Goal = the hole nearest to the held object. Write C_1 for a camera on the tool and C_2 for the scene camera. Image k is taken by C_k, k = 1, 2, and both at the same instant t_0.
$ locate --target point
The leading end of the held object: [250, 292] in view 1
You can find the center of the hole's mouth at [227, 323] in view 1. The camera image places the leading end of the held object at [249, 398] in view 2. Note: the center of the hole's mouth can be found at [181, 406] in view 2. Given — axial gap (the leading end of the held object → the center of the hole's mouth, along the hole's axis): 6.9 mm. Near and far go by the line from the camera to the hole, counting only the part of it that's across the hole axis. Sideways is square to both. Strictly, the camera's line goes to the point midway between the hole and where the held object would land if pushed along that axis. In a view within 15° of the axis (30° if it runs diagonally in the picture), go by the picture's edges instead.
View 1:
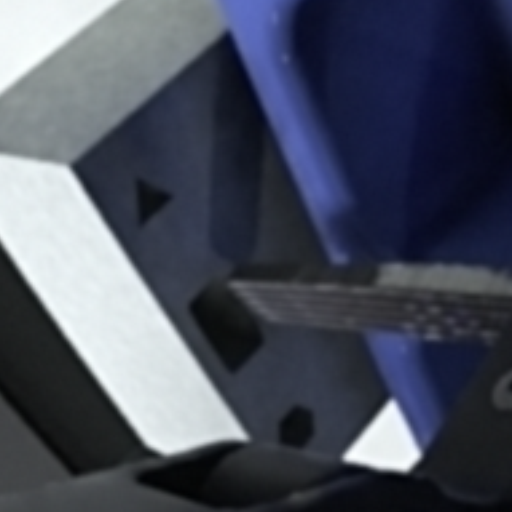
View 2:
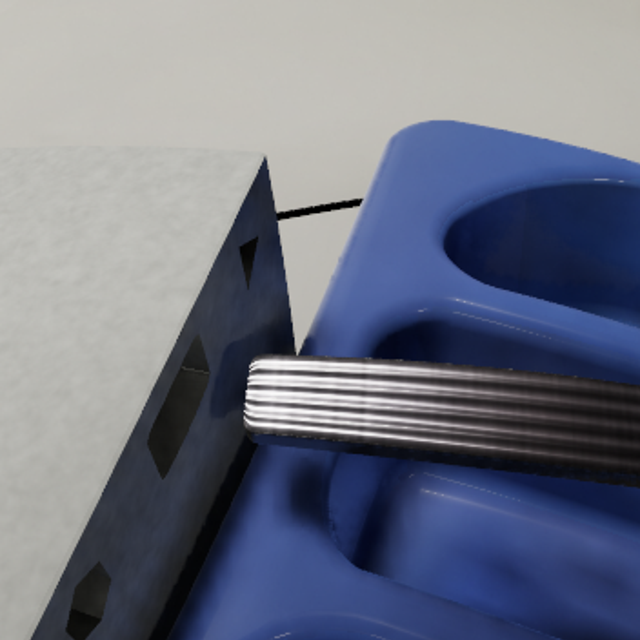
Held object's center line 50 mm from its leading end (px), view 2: [616, 434]
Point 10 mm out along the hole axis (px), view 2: [253, 422]
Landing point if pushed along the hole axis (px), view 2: [202, 388]
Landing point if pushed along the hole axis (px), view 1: [225, 286]
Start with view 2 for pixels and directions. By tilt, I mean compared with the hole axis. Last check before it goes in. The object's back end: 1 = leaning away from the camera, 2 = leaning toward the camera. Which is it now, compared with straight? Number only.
1
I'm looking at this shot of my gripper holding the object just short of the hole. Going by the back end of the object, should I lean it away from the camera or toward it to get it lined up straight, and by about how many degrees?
Toward the camera, 4°
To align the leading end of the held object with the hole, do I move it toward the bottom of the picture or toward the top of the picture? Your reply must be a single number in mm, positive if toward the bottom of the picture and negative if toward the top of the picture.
3.0
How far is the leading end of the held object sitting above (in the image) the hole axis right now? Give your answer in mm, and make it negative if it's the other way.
3.0
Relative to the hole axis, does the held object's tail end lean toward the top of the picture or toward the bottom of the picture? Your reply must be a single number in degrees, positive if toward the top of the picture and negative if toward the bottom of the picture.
9
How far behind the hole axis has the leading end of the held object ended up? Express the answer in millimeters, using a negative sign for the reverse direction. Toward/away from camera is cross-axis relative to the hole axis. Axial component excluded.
6.4
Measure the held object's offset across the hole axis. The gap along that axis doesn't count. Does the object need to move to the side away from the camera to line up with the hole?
No
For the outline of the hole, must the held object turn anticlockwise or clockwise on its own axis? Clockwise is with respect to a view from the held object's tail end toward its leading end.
Clockwise
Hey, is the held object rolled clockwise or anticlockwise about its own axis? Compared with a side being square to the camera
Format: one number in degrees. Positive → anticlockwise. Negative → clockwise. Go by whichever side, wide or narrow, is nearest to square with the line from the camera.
-26
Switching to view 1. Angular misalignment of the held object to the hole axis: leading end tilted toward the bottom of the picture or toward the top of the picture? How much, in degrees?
Down, 5 degrees
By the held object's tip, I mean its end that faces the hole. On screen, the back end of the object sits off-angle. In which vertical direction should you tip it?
Down
